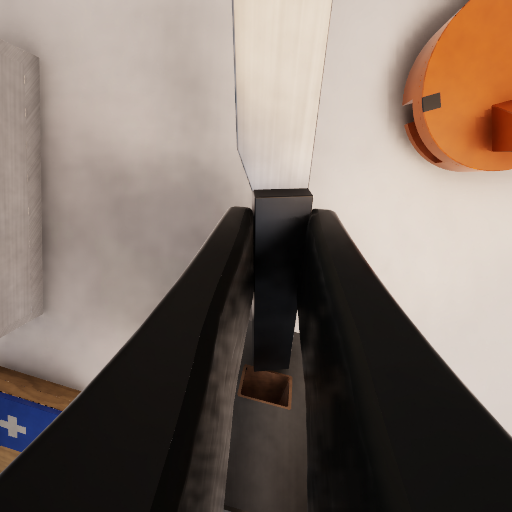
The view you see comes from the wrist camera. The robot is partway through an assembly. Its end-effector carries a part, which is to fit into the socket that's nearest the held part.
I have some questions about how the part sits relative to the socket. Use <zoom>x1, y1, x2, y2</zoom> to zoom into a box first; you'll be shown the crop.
<zoom>200, 250, 360, 410</zoom>
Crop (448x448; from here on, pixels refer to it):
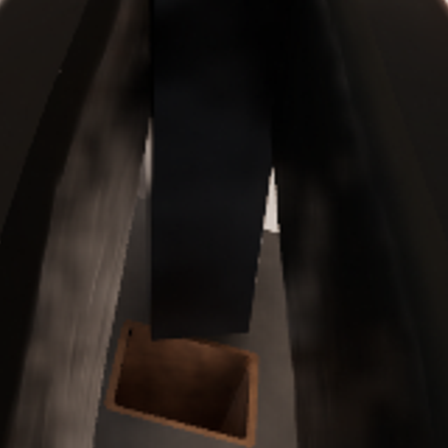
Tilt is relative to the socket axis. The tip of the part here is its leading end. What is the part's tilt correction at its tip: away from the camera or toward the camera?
The tip needs 6° toward the camera.
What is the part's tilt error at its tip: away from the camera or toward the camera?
The tip is off by 6° away from the camera.
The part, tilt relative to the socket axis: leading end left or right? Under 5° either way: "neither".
right
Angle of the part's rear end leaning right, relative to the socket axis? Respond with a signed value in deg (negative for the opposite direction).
-9
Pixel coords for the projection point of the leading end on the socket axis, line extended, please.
[188, 371]
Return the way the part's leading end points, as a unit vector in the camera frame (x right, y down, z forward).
[-0.01, 0.81, 0.58]
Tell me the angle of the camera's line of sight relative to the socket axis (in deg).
33°
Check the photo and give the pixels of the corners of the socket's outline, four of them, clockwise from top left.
[130, 324], [251, 356], [246, 440], [112, 404]
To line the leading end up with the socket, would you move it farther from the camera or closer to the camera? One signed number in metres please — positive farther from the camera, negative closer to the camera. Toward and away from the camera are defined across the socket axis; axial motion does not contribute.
-0.0079
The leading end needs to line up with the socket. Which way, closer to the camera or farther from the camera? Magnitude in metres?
closer, 0.0079 m
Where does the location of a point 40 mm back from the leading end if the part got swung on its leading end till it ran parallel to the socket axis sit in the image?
[285, 54]
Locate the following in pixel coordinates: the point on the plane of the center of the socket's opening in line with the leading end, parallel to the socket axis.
[193, 319]
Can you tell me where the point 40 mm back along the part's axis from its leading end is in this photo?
[213, 60]
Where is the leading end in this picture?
[196, 311]
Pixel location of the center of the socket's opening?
[185, 379]
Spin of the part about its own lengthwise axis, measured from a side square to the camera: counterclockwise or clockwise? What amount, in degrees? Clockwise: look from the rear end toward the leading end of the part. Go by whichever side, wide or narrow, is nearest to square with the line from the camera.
counterclockwise, 11°
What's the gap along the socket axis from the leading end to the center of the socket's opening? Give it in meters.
0.0017 m
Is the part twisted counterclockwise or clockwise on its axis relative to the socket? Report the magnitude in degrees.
counterclockwise, 15°
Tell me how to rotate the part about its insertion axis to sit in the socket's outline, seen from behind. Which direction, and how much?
Clockwise, 15 degrees
